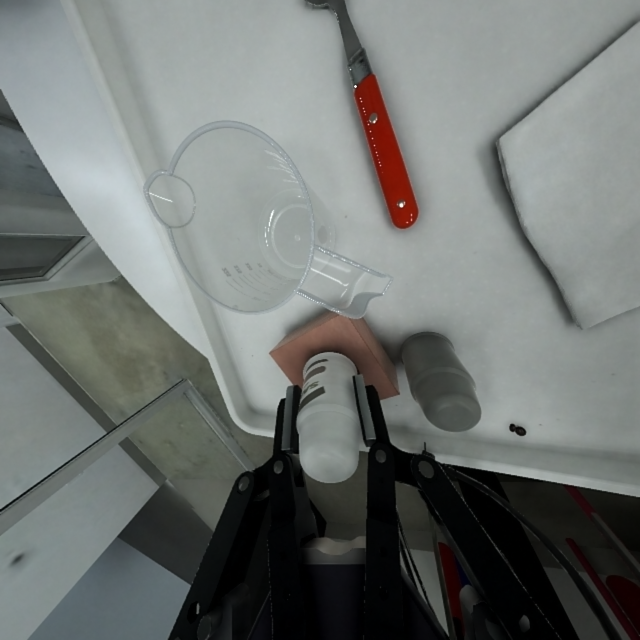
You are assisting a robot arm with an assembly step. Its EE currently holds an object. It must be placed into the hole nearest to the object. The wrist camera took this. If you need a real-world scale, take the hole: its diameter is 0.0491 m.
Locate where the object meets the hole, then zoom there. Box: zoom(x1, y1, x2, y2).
zoom(230, 320, 420, 510)
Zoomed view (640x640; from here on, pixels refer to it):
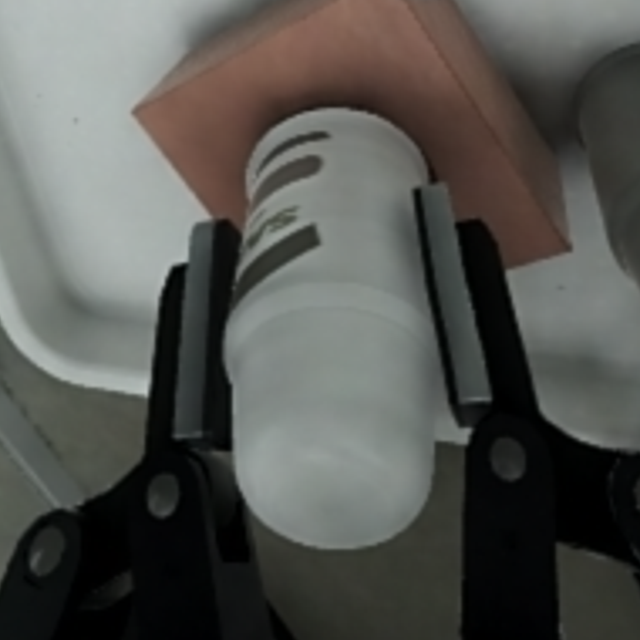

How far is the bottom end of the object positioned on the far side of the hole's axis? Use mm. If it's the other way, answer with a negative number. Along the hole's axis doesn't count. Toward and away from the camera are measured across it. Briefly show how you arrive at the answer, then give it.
Leading end at [336, 181], hole at [344, 187]
Gap along the axis ≈ 6.7 mm
Pushed straight in, it lands at [342, 164]
Its miss has a component of 20.4 px toward the camera
Scale that way ≈ 3.06 px/mm
Offset = 20.4 / 3.06 = 6.7 mm
Final answer: -6.7

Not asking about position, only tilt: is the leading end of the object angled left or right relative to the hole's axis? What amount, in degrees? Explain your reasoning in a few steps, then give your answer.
Leading end at [336, 181]
50 mm back along its center line: [334, 366]
If it were straight, that would be at [275, 356]
The difference has a component of 59.3 px right
At about 5.76 px/mm, that's 59.3 / 5.76 = 10.3 mm
Its back end leans asin(10.3 / 50) = 12° that way, so its leading end points left
Final answer: 12 degrees left
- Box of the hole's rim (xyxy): [255, 105, 439, 261]
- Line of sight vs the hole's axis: 40 degrees
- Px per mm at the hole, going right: 3.9
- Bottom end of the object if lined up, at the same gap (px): [338, 204]
